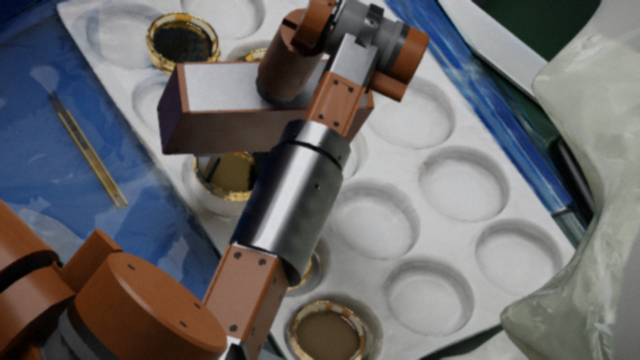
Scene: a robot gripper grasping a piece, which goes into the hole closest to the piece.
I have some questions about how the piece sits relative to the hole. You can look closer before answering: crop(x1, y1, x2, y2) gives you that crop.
crop(130, 90, 310, 270)
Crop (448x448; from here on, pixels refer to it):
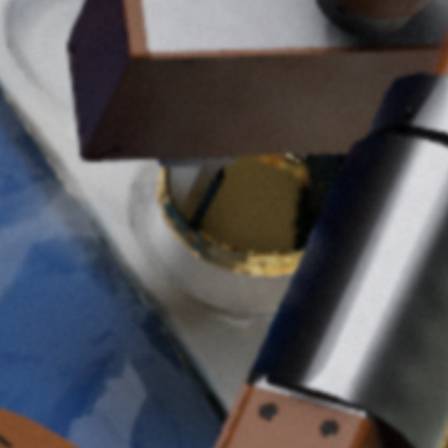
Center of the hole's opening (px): (246, 216)
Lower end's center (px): (251, 207)
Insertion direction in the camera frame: [-0.22, 0.60, 0.77]
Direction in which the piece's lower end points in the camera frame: [-0.18, 0.66, 0.73]
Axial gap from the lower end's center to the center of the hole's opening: 18.3 mm
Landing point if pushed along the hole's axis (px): (241, 238)

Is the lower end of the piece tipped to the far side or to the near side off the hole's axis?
Near side

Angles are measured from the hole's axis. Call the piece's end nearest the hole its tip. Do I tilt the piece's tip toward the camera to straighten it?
No.

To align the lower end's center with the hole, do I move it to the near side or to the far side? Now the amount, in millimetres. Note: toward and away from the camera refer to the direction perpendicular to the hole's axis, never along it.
Far side, 10.4 mm

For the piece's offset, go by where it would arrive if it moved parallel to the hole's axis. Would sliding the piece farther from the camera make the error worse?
No

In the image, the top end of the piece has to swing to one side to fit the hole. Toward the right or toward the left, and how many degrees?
Toward the right, 3°

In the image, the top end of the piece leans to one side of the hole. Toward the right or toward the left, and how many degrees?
Toward the left, 3°
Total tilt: 5 deg
